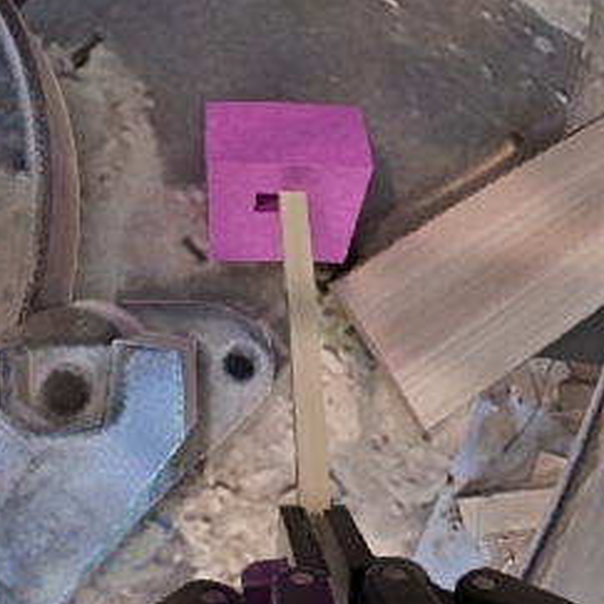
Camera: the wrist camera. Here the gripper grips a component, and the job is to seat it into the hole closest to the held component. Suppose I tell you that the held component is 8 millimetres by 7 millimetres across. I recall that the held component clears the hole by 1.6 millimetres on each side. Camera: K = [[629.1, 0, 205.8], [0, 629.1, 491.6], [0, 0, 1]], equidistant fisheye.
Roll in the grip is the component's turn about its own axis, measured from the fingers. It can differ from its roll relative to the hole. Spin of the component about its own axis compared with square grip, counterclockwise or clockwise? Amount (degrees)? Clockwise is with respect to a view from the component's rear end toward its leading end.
Can't tell exactly from this view: somewhere between 23.0 degrees clockwise and 16.0 degrees counterclockwise. A closer look or another angle would help.
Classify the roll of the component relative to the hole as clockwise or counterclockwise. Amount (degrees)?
Can't tell exactly from this view: somewhere between 29.0 degrees clockwise and 10.0 degrees counterclockwise. I'd look again from closer, or from another side.
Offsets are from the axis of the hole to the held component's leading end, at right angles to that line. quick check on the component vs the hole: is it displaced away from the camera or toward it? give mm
toward the camera, 11.5 mm
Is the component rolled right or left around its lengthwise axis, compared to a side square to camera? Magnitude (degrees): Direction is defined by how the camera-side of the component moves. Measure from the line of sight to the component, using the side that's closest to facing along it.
Unclear from this view: probably between 5.0 degrees left and 34.0 degrees right. I'd look again from closer, or from another side.
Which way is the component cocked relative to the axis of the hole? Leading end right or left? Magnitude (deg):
right, 0.5 degrees
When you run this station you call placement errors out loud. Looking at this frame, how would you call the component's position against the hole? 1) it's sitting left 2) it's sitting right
2
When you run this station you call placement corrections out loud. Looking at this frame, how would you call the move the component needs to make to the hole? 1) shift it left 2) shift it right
1
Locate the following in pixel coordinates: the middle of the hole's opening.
[271, 203]
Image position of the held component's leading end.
[291, 197]
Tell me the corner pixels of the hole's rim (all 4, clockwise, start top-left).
[255, 193], [289, 194], [286, 212], [254, 212]
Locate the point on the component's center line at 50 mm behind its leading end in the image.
[303, 341]
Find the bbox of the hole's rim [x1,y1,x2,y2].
[254, 193, 289, 212]
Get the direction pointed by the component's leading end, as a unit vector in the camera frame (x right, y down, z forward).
[-0.02, -0.99, 0.14]
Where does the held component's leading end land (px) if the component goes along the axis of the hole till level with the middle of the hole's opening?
[289, 179]
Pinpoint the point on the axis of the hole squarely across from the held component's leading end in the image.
[273, 221]
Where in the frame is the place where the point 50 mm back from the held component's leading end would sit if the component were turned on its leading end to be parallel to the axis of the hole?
[305, 334]
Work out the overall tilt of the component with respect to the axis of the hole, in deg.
5.6 degrees
